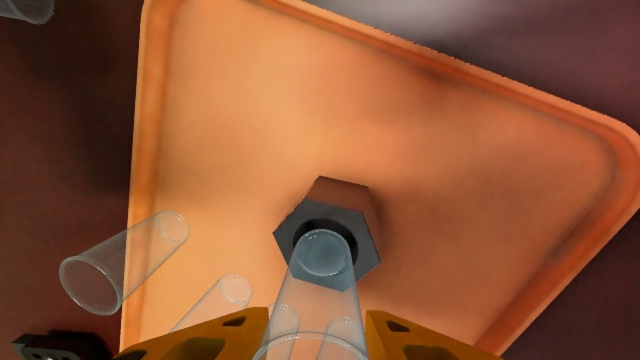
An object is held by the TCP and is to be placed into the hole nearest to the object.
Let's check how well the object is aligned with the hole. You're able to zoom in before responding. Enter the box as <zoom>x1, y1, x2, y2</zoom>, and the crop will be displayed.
<zoom>150, 140, 370, 360</zoom>
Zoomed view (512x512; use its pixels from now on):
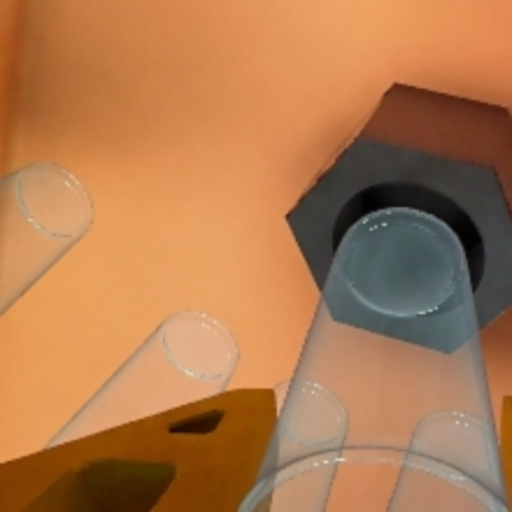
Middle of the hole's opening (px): (406, 251)
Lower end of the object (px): (401, 264)
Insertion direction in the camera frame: [0.23, -0.35, 0.91]
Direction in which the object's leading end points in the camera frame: [0.06, -0.35, 0.93]
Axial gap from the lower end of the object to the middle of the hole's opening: 4 mm
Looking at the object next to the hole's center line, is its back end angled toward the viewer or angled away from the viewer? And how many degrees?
3.6° toward
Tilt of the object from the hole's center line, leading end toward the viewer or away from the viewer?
Away
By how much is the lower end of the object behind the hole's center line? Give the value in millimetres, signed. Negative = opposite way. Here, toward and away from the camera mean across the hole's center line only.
0
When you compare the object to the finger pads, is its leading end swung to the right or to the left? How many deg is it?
1.8° right
